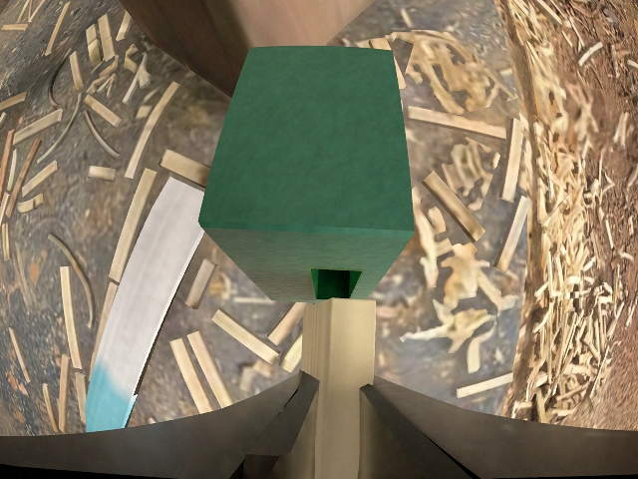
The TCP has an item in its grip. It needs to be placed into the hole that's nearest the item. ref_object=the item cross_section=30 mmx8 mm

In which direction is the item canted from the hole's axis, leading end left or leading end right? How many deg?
Left, 1 degree

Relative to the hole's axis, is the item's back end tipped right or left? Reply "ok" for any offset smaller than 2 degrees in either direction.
ok

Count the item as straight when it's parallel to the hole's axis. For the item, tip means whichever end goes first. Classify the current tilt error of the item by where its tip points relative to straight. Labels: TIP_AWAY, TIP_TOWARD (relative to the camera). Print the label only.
TIP_TOWARD

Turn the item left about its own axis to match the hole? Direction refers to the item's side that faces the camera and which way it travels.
Yes

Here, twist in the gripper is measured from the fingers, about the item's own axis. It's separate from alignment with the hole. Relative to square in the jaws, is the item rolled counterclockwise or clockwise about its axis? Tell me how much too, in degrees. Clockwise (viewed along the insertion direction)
Clockwise, 13 degrees

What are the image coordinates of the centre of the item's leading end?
x=332, y=304

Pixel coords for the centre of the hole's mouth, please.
x=333, y=288

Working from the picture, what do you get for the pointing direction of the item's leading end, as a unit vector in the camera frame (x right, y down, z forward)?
[0.05, -0.96, 0.28]

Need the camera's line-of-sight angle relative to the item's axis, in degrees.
86 degrees

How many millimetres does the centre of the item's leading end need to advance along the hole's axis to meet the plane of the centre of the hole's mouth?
4 mm

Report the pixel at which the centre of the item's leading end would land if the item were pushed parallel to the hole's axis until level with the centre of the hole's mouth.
x=333, y=288
